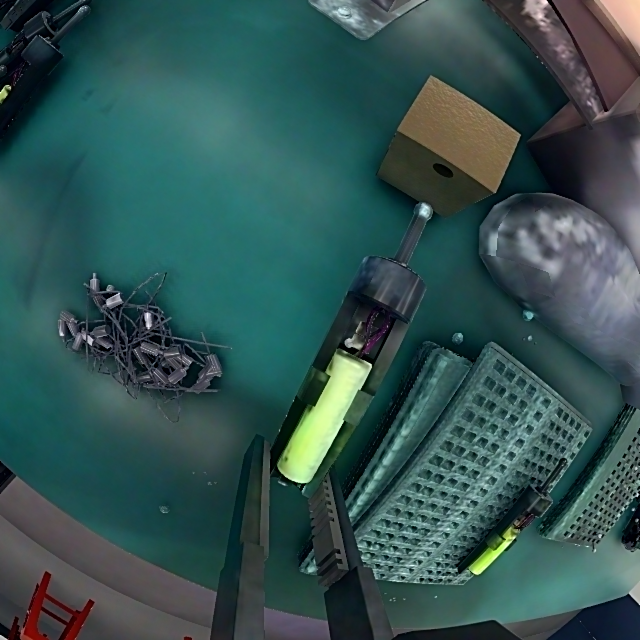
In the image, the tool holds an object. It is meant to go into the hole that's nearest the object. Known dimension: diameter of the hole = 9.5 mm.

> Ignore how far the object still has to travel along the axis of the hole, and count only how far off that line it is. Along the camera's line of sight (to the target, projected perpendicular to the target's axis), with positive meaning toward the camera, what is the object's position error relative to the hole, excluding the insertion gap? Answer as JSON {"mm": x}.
{"mm": -5}
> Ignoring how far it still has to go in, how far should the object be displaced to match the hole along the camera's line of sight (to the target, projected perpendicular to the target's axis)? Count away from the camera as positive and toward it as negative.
-5 mm
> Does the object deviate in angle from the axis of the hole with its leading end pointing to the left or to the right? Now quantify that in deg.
left, 4°
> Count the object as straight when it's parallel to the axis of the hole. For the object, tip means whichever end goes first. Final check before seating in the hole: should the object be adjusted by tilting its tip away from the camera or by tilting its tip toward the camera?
It should be adjusted by tilting its tip 8° toward the camera.
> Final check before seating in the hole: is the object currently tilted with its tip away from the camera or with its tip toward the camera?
It is tilted with its tip 8° away from the camera.
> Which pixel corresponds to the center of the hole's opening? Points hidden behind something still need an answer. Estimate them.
x=443, y=170
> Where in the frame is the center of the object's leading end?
x=426, y=204
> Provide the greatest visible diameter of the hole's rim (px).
23 px
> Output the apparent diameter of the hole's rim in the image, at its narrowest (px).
10 px
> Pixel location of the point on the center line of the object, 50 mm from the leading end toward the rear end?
x=375, y=313
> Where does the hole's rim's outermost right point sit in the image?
x=453, y=176
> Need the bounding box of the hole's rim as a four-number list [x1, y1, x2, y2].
[432, 163, 453, 177]
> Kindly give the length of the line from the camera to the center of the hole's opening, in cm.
14.0 cm
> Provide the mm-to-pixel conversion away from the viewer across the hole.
1.1
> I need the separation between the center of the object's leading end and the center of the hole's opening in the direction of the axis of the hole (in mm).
15 mm
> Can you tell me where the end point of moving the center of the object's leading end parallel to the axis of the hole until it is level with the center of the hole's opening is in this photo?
x=441, y=175
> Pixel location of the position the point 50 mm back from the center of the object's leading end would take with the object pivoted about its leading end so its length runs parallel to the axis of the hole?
x=367, y=310
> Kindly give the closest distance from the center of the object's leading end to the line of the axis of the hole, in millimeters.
5 mm
